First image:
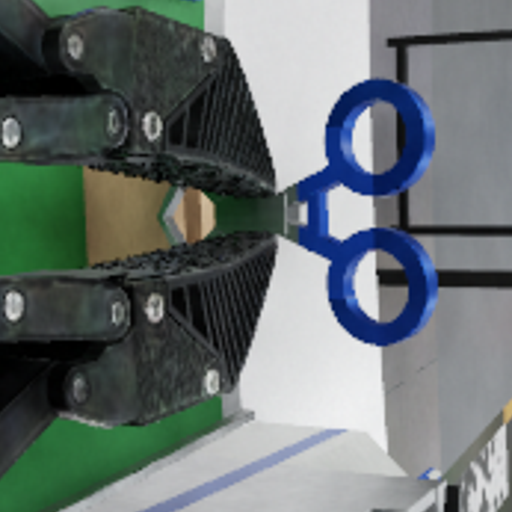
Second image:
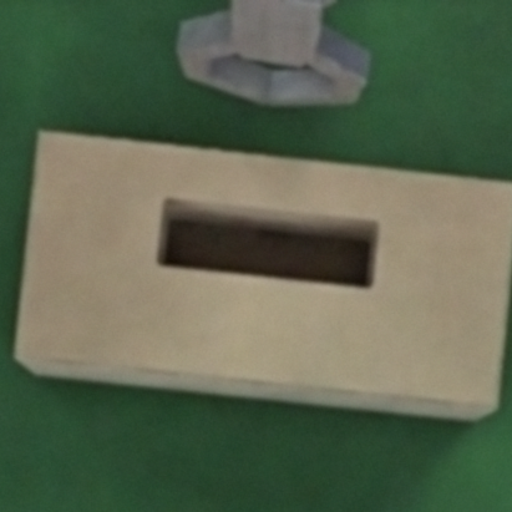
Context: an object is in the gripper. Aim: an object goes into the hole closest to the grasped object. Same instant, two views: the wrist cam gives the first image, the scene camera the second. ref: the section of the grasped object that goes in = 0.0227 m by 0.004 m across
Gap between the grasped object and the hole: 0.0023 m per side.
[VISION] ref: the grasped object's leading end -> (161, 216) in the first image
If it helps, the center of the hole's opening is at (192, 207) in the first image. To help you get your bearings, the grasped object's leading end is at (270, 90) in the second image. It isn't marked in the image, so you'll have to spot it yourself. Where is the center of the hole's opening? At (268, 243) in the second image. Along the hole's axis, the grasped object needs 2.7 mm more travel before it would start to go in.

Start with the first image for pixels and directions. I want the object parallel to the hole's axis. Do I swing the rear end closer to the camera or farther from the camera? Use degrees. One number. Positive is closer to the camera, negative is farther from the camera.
-6.5
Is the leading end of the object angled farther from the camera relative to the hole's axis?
Yes
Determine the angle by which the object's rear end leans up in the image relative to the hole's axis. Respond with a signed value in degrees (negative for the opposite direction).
0.1
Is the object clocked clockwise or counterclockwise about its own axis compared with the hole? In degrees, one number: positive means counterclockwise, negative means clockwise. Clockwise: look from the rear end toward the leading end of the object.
-2.7
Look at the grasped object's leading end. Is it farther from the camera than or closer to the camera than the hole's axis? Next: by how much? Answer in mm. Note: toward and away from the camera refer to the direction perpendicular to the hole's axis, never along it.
Closer, 18.6 mm
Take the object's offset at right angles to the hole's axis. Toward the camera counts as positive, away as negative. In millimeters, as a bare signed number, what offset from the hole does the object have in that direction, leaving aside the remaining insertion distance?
18.6
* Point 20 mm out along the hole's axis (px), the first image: (249, 205)
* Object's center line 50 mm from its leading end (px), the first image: (311, 213)
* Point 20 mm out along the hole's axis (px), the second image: (269, 223)
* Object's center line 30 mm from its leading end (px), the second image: (277, 14)
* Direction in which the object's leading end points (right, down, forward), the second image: [-0.08, 0.15, 0.99]
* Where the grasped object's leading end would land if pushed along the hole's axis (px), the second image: (270, 94)
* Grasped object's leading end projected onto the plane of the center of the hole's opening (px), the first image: (154, 216)
